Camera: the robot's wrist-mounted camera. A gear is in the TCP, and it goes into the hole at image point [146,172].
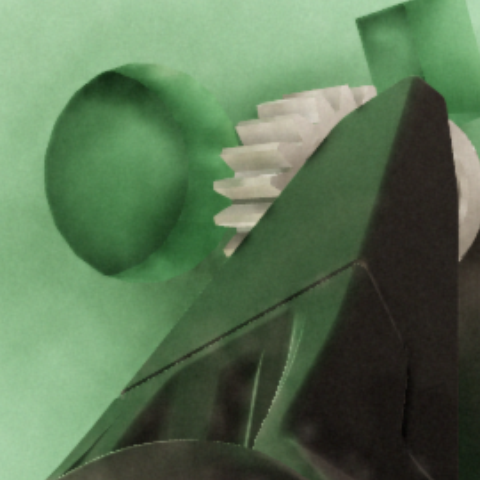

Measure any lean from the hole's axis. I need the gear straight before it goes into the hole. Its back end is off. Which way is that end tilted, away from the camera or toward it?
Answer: Away from the camera.

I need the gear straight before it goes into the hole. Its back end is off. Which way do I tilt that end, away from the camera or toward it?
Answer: Toward the camera.

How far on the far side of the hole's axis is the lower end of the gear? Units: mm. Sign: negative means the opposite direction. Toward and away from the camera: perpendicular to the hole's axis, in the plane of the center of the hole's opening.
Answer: +14.0

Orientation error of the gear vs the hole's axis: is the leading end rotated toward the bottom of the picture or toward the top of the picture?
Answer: down

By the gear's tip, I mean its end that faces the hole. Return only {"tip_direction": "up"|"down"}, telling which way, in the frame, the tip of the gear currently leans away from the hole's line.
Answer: {"tip_direction": "down"}

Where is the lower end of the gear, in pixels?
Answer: [303, 200]

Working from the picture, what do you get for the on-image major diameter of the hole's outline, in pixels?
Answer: 220

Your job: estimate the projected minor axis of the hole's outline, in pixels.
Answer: 196

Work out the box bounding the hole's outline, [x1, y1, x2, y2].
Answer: [44, 63, 241, 283]

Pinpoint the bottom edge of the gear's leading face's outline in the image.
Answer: [305, 308]

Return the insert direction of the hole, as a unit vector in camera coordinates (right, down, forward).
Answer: [-0.55, 0.04, 0.83]

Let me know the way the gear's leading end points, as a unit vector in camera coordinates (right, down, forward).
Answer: [-0.59, 0.09, 0.80]

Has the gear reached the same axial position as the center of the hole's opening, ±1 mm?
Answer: no

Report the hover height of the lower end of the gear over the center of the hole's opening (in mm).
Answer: 9.2

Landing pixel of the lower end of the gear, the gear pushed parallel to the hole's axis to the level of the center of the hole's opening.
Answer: [259, 199]

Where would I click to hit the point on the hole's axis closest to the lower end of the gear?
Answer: [187, 172]
